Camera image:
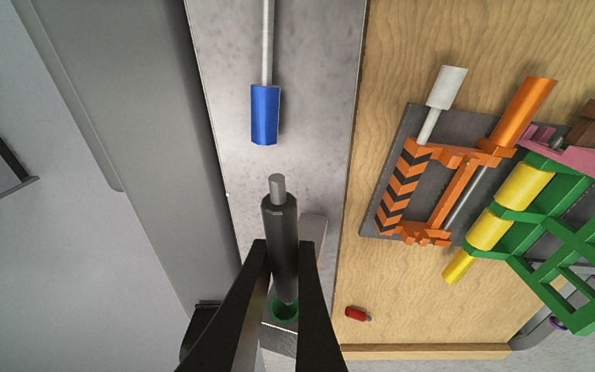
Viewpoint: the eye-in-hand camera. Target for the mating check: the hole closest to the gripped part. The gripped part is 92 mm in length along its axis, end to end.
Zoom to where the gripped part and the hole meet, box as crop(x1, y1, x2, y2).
crop(220, 230, 350, 360)
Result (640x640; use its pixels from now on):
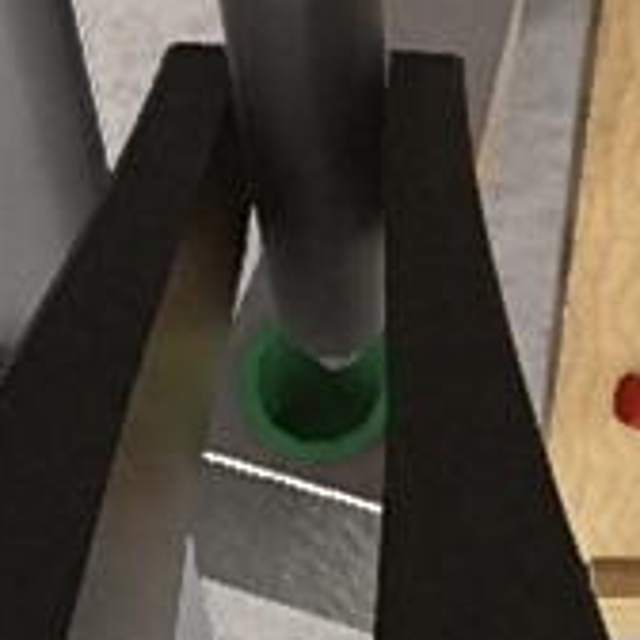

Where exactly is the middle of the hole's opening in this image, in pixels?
(319, 376)

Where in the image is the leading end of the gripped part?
(337, 344)

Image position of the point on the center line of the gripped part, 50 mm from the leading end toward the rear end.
(312, 97)

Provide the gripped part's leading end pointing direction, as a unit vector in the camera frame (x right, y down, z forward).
[0.02, 0.79, 0.62]

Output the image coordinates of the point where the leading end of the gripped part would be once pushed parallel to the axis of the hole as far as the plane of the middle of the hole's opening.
(336, 409)

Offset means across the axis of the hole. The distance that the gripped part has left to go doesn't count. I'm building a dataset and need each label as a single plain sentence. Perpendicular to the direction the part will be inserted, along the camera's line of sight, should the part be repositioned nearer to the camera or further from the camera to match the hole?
It should be repositioned further from the camera.

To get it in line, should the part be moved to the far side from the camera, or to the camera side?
To the far side from the camera, 4.4 mm.

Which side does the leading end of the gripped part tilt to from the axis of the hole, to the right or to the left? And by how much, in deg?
Right, 3.1°

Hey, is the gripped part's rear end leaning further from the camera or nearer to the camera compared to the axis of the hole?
Nearer

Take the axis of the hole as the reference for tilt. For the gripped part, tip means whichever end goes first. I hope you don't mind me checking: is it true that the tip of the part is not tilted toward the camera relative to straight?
Yes
